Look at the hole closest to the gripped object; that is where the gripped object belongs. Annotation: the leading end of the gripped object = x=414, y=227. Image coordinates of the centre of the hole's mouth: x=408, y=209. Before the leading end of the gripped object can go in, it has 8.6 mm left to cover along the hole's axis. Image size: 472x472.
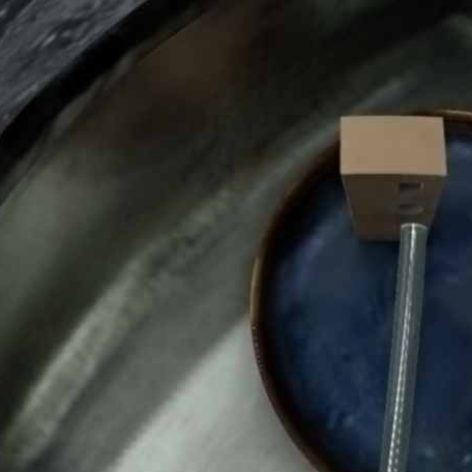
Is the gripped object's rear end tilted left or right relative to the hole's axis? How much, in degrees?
Left, 4.2°
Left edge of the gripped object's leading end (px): x=401, y=226
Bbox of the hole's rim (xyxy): [393, 204, 423, 214]
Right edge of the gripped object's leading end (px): x=426, y=228
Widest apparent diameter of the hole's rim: 30 px
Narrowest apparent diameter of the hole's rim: 10 px
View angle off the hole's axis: 68.7°
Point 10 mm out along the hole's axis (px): x=408, y=232
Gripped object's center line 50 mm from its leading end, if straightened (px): x=414, y=355
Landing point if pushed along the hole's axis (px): x=413, y=207
